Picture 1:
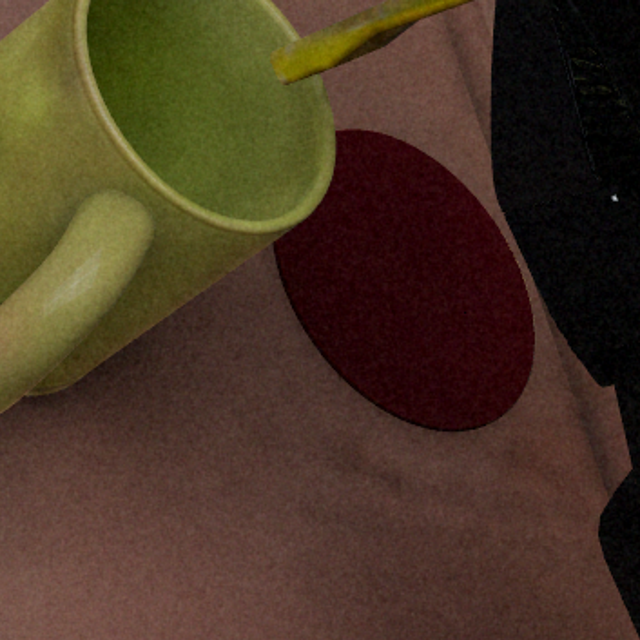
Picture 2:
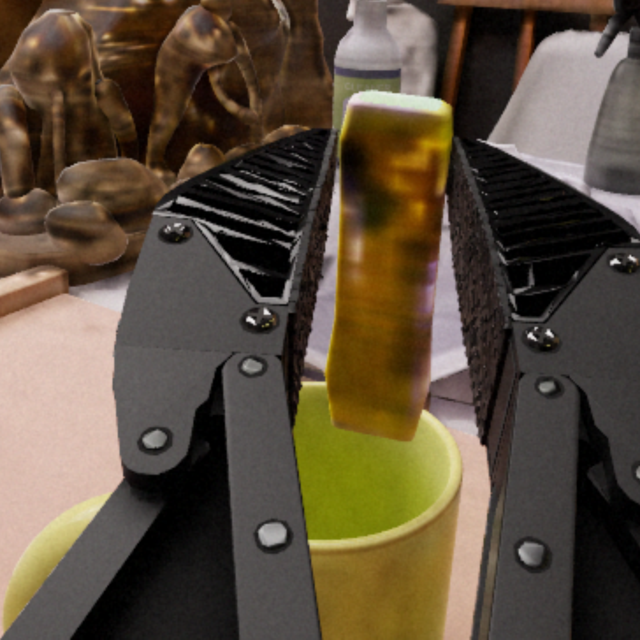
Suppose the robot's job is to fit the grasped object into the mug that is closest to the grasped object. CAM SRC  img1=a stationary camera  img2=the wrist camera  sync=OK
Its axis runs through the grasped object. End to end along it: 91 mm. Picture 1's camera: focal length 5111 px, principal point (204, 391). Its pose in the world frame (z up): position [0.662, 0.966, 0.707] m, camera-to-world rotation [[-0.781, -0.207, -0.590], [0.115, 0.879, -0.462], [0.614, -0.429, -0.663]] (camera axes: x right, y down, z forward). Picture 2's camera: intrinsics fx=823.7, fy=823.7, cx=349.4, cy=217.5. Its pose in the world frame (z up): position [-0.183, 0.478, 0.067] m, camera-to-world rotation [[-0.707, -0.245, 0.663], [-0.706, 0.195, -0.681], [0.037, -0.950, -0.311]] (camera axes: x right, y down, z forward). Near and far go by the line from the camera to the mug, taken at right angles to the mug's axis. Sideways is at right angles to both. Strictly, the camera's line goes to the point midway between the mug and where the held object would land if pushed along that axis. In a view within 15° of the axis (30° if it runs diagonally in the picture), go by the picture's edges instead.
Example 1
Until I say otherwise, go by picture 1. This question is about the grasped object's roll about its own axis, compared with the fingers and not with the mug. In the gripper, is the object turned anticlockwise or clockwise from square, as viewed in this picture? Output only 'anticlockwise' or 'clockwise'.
clockwise
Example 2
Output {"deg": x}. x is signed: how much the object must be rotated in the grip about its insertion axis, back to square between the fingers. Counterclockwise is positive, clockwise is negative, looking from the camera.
{"deg": 11}
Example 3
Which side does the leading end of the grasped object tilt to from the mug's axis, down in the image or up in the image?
Up
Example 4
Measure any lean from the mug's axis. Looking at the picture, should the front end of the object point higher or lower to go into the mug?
lower
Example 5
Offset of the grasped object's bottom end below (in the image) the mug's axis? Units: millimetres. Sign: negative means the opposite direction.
8.2
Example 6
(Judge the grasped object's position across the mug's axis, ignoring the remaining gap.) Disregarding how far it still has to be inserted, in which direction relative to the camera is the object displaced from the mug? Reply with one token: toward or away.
away
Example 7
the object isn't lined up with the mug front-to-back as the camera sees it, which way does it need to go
forward, toward the camera
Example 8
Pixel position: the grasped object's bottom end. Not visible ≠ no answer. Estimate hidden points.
(296, 61)
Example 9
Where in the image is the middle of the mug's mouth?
(210, 83)
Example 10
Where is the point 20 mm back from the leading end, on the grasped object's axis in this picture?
(360, 36)
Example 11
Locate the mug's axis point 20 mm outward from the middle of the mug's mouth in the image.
(262, 43)
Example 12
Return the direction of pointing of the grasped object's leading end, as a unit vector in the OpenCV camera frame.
[-0.74, 0.25, 0.63]
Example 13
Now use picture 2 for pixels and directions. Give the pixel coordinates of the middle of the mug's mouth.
(322, 449)
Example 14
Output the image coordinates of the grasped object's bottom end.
(373, 426)
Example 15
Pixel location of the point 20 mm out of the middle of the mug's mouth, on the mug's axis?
(323, 386)
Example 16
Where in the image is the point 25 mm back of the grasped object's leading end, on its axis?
(379, 353)
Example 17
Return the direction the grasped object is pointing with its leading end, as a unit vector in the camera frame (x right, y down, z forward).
[-0.04, 0.86, 0.51]
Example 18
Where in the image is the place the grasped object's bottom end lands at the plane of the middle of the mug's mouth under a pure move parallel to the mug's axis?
(371, 470)
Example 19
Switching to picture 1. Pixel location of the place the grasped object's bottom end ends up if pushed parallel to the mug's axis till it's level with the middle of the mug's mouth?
(261, 88)
